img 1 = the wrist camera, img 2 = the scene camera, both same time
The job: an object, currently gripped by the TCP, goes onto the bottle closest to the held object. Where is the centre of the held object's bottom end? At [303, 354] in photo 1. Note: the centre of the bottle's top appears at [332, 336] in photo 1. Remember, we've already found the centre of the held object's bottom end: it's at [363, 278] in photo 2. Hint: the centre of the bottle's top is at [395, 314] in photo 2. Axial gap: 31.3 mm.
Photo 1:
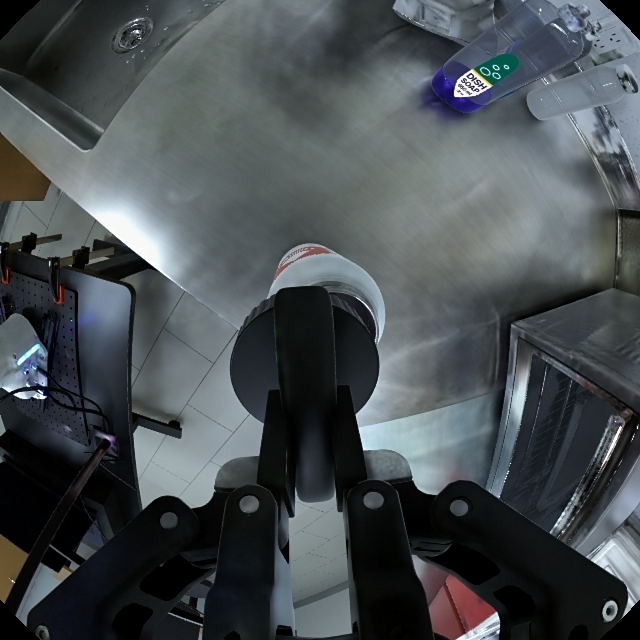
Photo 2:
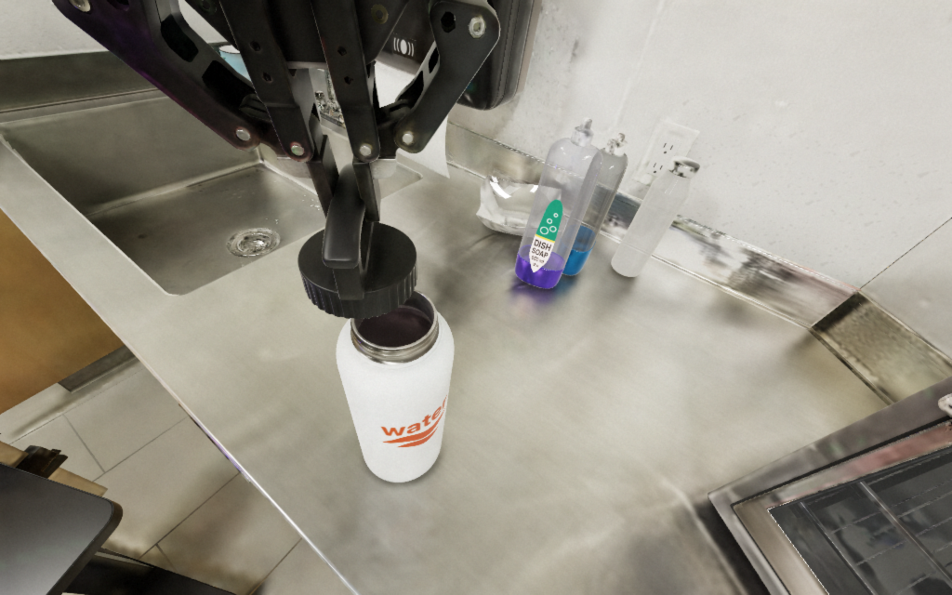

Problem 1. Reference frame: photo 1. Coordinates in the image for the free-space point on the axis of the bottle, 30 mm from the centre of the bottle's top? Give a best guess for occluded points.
[340, 357]
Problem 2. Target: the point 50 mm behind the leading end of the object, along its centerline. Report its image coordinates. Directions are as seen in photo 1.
[308, 413]
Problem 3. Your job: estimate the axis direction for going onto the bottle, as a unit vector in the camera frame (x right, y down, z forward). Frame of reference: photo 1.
[-0.09, -0.31, 0.95]
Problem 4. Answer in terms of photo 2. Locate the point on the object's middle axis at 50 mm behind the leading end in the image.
[352, 211]
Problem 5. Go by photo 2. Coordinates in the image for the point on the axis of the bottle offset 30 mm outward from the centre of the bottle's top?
[393, 284]
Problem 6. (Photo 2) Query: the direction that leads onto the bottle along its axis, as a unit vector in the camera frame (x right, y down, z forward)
[-0.13, 0.69, 0.71]
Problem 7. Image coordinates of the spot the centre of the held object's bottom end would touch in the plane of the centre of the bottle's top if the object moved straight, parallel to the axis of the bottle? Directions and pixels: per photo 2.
[367, 310]
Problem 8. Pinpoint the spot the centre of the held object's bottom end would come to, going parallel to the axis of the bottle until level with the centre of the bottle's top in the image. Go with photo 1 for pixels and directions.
[301, 333]
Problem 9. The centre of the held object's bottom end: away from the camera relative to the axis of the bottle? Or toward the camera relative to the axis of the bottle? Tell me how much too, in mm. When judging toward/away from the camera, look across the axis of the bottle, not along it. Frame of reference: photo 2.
away, 6 mm
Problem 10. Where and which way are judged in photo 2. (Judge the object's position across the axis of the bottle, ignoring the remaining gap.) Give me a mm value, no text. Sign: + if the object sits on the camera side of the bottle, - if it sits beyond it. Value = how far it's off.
-6
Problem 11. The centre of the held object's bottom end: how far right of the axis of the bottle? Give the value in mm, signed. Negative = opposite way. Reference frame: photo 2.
-18
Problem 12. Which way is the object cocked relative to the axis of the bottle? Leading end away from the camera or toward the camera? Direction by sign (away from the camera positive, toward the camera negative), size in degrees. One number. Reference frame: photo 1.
0
